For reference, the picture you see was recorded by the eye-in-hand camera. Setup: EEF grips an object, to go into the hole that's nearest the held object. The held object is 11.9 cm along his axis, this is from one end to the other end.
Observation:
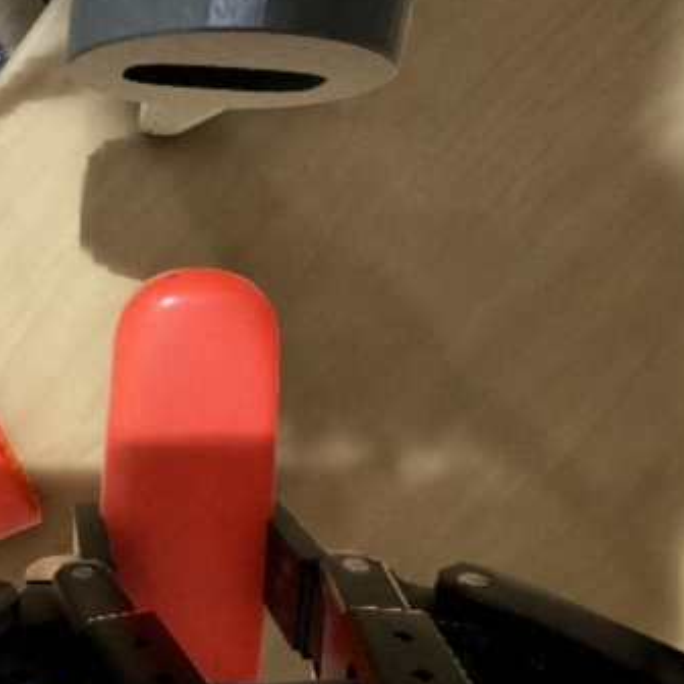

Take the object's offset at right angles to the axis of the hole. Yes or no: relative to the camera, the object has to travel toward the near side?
Yes
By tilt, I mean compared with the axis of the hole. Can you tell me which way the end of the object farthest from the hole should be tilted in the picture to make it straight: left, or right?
Left
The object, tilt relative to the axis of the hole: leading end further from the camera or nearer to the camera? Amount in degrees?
0°
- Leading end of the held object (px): (197, 268)
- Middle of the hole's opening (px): (221, 79)
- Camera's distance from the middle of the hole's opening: 14.0 cm
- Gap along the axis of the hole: 34 mm
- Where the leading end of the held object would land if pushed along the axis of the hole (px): (222, 93)
